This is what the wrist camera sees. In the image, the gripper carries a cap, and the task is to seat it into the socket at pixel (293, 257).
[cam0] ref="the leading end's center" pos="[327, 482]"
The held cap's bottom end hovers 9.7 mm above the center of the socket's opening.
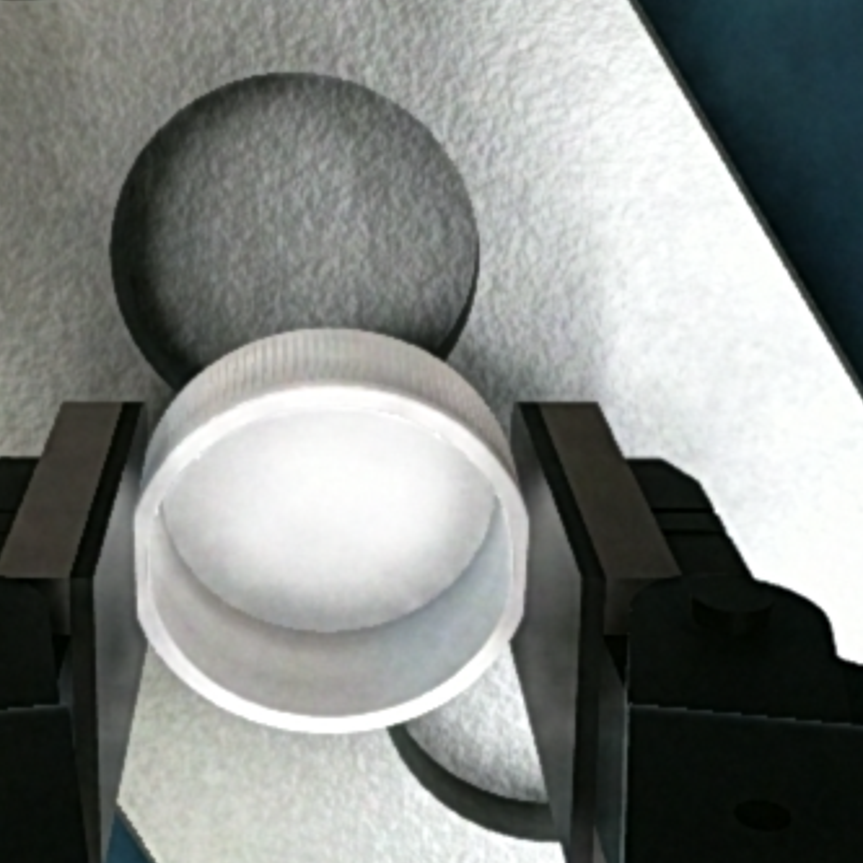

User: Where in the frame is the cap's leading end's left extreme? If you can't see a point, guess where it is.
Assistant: [148, 484]

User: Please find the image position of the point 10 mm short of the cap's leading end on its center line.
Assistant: [329, 546]

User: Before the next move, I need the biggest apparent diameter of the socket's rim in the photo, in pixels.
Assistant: 371 px

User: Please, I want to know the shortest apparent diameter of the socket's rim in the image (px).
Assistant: 360 px

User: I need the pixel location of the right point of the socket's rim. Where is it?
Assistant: [479, 259]

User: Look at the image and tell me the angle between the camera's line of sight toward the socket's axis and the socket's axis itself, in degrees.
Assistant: 12°

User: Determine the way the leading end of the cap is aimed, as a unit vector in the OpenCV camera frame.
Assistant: [0.00, -0.39, 0.92]

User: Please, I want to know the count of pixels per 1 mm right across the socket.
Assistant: 11.2

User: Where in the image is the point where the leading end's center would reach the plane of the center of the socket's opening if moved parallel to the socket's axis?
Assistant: [332, 448]

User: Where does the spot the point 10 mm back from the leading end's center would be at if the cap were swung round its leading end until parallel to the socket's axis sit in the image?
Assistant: [321, 521]

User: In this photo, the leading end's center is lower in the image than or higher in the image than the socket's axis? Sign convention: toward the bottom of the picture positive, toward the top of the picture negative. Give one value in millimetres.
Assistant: +17.7

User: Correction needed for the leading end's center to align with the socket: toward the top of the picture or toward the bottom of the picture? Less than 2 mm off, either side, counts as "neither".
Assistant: up

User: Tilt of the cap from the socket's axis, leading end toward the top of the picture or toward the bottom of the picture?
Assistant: up

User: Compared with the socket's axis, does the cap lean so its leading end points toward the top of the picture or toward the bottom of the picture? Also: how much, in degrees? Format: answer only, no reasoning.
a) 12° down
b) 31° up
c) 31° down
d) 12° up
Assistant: d

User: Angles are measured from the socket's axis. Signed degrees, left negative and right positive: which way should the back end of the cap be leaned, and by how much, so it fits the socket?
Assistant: -4°

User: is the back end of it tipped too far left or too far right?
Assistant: right

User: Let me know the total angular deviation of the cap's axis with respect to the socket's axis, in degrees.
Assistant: 13°
